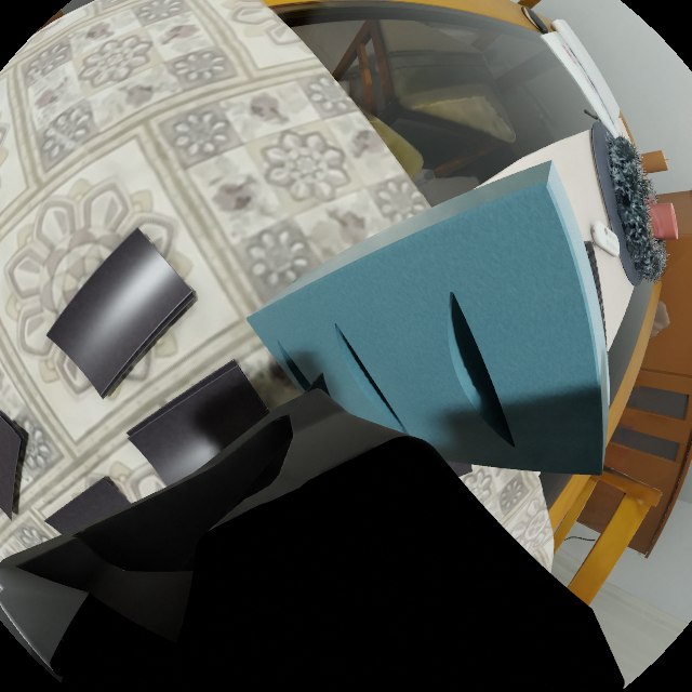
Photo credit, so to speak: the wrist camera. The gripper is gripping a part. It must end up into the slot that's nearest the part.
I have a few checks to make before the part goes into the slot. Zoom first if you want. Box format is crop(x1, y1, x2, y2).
crop(220, 220, 510, 510)
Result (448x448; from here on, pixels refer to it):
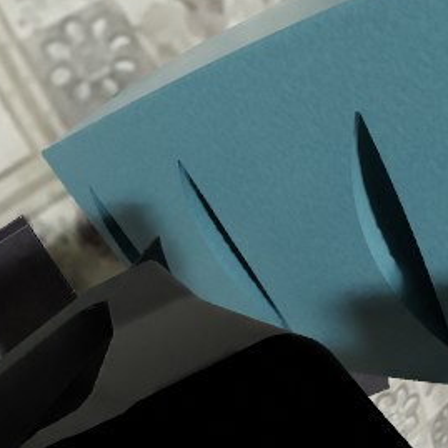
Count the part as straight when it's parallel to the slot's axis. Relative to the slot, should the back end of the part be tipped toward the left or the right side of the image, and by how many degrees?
Toward the left side, 5 degrees
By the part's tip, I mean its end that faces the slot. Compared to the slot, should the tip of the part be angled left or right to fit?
Right.
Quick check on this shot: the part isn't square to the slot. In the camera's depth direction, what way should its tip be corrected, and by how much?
Toward the camera, 7°
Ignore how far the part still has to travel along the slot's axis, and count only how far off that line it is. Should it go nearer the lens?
Yes
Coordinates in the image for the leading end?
(210, 322)
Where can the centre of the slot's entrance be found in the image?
(229, 257)
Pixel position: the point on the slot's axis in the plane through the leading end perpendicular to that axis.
(195, 298)
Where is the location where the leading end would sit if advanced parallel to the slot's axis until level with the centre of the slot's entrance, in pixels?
(241, 282)
